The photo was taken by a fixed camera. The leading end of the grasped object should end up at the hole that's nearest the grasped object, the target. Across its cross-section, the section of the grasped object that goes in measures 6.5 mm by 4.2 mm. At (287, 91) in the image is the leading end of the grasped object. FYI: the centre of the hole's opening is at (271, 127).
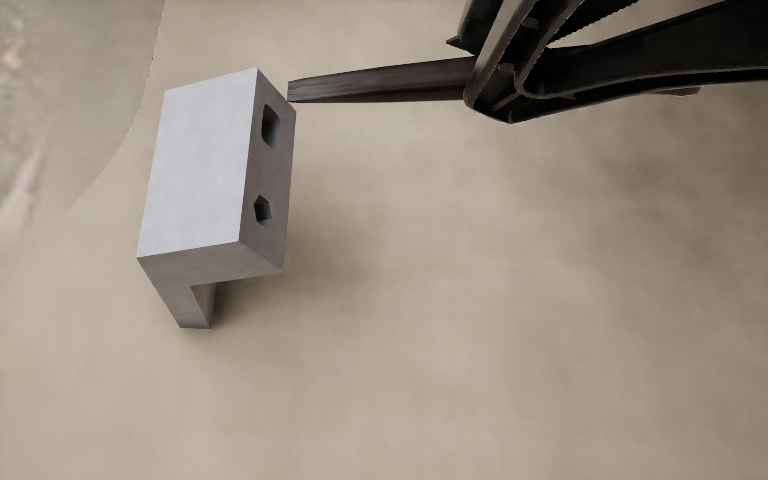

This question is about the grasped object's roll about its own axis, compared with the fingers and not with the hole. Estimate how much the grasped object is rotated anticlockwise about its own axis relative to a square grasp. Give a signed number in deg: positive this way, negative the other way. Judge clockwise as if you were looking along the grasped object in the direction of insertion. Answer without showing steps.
+5

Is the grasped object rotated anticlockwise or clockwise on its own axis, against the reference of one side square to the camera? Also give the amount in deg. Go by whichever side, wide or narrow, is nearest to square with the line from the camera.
31° clockwise

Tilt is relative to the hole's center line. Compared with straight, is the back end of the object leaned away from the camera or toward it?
Away from the camera

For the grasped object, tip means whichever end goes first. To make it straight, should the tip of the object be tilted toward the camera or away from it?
The tip should be tilted 11° away from the camera.
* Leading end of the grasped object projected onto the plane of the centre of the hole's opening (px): (263, 97)
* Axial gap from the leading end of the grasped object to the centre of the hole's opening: 6.4 mm

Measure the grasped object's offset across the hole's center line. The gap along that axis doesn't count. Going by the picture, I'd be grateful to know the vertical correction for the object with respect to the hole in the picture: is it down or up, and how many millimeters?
Down, 7.1 mm
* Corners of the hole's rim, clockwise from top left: (264, 100), (281, 118), (277, 154), (260, 137)
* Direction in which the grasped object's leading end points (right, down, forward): [-0.99, 0.04, 0.14]
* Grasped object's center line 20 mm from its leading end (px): (374, 85)
